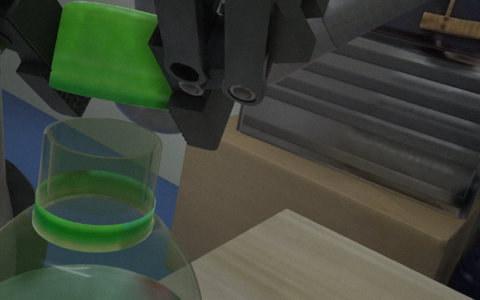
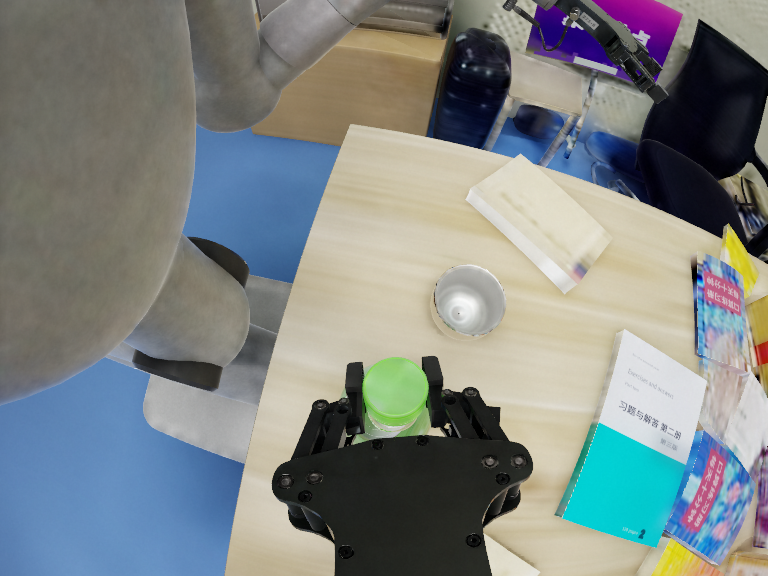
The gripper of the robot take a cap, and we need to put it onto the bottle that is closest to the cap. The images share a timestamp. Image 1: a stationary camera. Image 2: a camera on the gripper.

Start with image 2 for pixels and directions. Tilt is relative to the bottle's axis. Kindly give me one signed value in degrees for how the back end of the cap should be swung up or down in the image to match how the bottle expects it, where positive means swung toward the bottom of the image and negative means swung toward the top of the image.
+12.6°
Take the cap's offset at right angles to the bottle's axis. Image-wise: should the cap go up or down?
Down
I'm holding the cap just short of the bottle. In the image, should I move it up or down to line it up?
down
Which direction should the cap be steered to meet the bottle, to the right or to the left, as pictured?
It should be steered to the right.
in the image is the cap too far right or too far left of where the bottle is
too far left
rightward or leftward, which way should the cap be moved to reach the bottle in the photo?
rightward
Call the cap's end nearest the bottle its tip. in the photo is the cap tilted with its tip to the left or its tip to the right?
right
